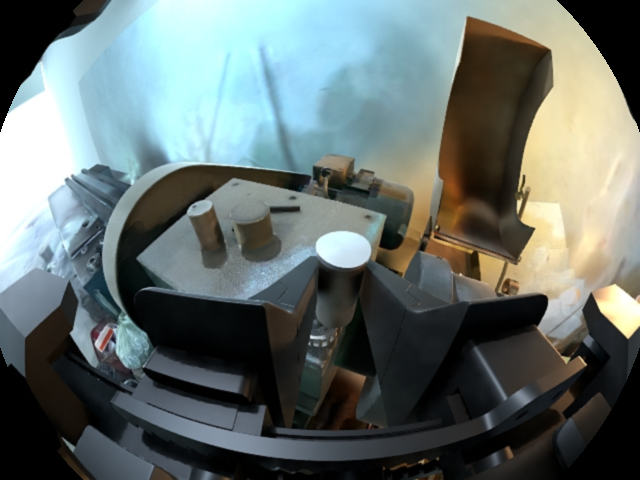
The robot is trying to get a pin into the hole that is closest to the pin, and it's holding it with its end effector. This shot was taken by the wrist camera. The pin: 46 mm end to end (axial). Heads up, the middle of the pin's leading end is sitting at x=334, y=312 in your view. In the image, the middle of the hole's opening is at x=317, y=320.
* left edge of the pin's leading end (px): x=315, y=311
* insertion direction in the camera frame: [-0.01, 0.73, 0.68]
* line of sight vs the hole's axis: 27°
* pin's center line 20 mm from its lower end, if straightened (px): x=337, y=291
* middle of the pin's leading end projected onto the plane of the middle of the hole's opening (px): x=333, y=322
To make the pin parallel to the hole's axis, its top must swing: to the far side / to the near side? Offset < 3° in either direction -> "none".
near side
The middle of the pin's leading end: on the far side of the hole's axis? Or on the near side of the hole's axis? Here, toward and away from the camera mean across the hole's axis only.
near side
